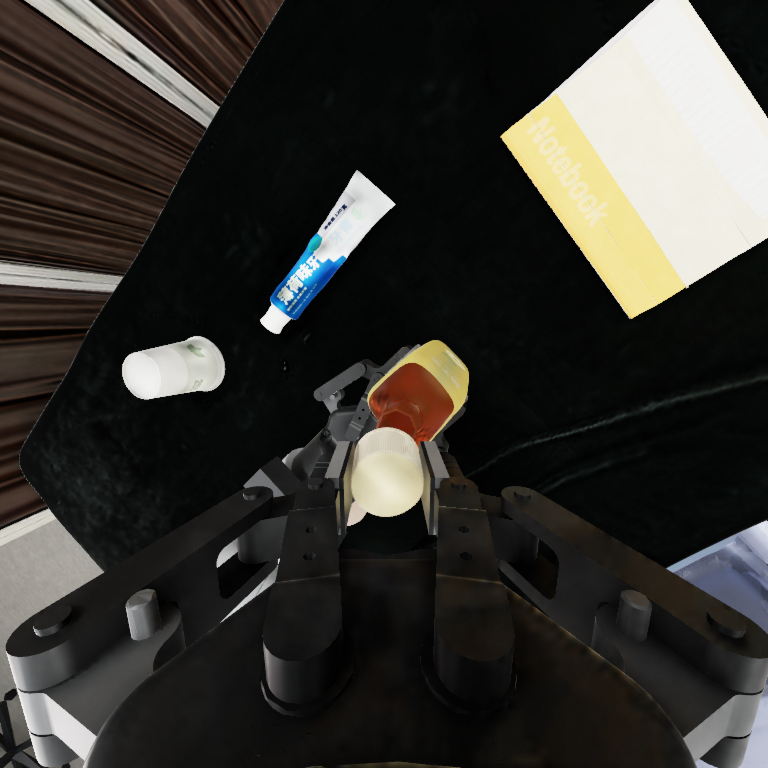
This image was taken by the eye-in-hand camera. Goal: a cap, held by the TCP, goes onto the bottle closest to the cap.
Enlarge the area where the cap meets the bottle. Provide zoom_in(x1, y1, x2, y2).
zoom_in(340, 370, 490, 520)
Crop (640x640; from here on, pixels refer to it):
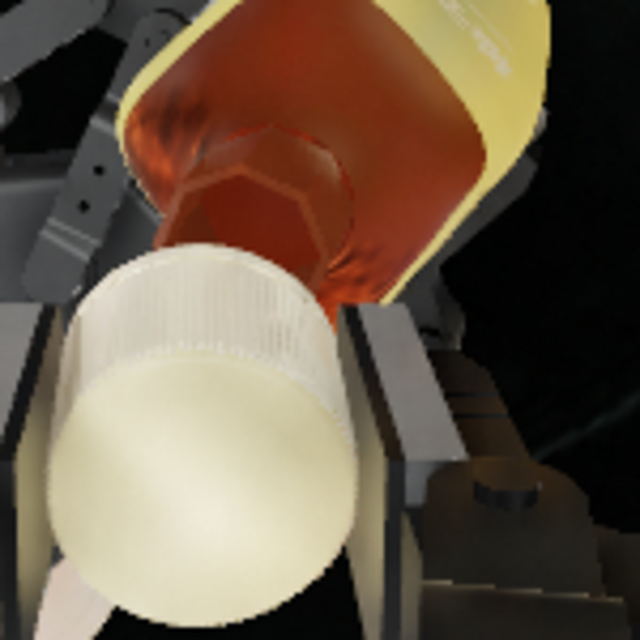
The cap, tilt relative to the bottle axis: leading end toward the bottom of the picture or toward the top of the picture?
up
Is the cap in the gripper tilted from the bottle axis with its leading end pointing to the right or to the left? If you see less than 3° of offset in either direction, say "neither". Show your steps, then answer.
Leading end at (202, 372)
20 mm back along its center line: (203, 466)
If it were straight, that would be at (153, 454)
The difference has a component of 48.6 px to the right
At about 10.05 px/mm, that's 48.6 / 10.05 = 4.8 mm
Its rear end leans asin(4.8 / 20) = 14° that way, so its leading end points to the left
So: left
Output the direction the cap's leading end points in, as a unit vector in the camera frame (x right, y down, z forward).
[0.01, -0.25, 0.97]
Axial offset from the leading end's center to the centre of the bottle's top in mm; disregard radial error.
37.3 mm
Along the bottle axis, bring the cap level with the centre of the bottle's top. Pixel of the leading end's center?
(269, 261)
